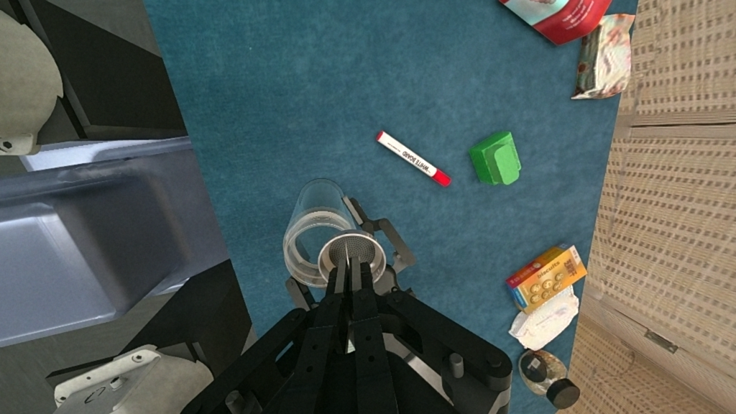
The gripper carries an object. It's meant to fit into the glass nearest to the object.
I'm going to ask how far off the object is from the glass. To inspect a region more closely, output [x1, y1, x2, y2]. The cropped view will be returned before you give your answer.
[240, 160, 440, 360]
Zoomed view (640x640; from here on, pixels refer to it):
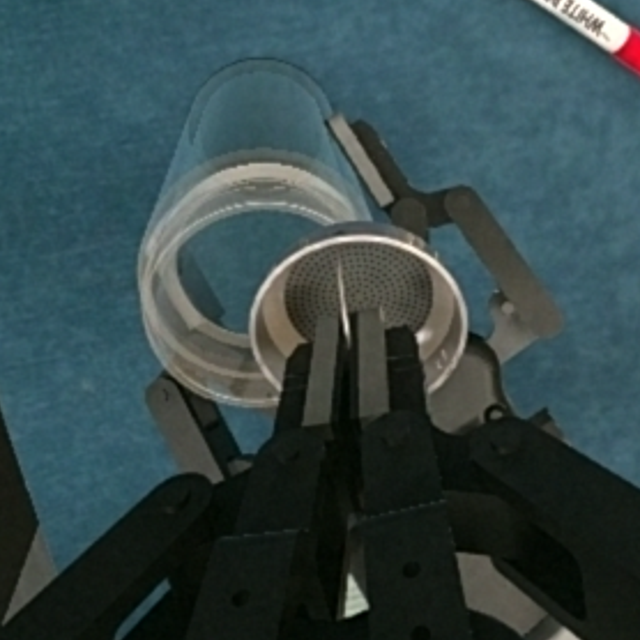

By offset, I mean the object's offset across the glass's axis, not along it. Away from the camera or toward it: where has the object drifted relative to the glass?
Toward it

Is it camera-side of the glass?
Yes.

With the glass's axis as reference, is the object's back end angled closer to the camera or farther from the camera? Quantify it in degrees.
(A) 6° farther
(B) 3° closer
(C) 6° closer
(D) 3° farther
A

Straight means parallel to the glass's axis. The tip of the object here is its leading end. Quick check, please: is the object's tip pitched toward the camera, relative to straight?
Yes

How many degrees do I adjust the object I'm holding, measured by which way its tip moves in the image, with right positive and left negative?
-7°

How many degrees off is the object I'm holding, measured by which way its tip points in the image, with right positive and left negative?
7°

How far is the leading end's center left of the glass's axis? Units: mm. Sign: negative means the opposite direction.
-24.5

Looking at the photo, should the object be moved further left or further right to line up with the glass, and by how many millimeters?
Further left, 24.5 mm

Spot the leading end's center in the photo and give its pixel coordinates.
[359, 296]

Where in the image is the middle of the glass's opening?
[263, 308]

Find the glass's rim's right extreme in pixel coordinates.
[367, 291]

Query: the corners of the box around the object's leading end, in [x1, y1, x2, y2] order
[275, 222, 442, 364]

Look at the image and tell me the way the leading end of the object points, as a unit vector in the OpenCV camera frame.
[-0.07, -0.38, 0.92]

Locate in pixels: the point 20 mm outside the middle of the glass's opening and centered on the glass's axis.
[264, 348]

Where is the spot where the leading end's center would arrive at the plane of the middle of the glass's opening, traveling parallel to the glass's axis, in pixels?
[353, 274]

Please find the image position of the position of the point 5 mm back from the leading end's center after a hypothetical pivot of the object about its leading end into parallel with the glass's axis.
[361, 305]

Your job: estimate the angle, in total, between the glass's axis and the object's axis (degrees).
9°
